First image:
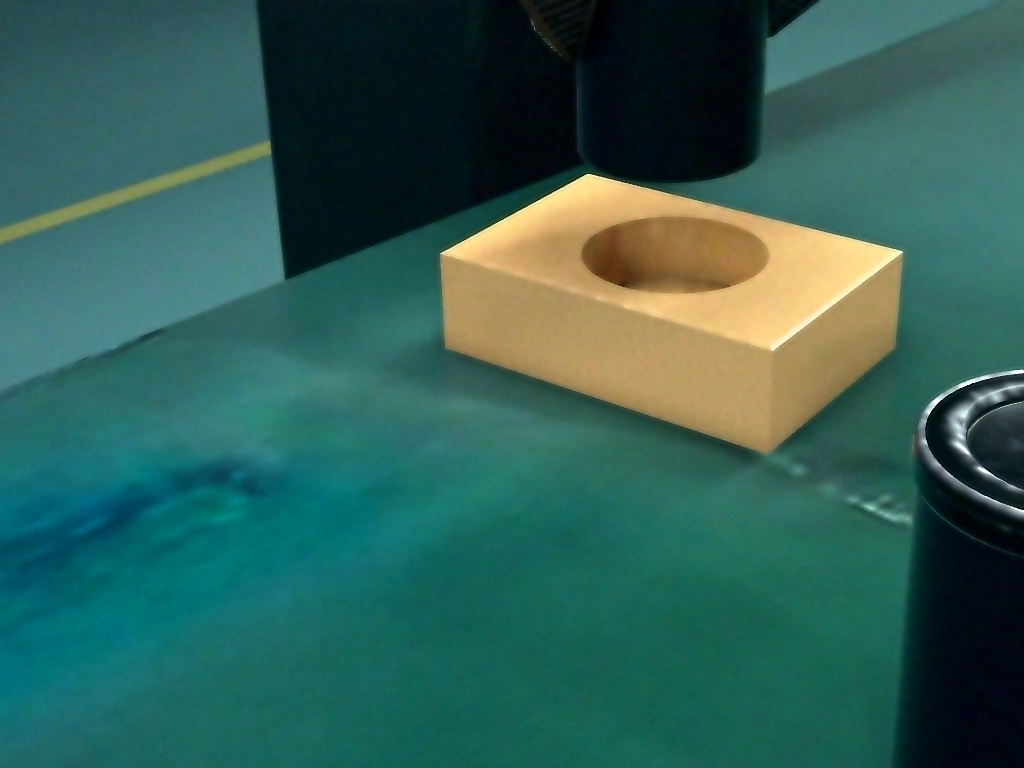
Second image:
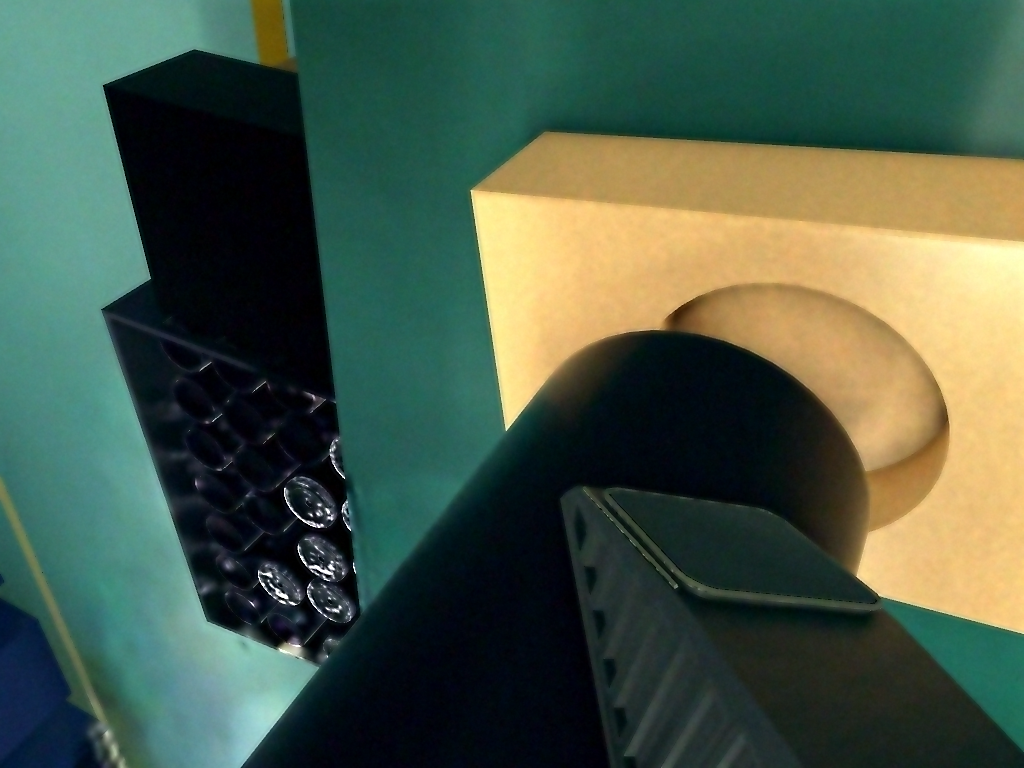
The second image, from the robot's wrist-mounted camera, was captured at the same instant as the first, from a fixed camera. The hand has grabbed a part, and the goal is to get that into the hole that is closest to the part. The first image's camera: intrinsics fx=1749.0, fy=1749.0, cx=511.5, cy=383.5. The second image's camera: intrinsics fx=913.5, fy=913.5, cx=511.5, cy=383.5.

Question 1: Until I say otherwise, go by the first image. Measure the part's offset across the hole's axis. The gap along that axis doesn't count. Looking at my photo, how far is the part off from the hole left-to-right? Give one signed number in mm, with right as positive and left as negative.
-2 mm
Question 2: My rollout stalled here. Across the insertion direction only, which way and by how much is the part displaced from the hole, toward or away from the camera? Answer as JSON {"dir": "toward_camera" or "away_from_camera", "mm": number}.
{"dir": "away_from_camera", "mm": 12}
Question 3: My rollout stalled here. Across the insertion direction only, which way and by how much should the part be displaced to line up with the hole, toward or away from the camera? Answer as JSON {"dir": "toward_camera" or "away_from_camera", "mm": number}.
{"dir": "toward_camera", "mm": 12}
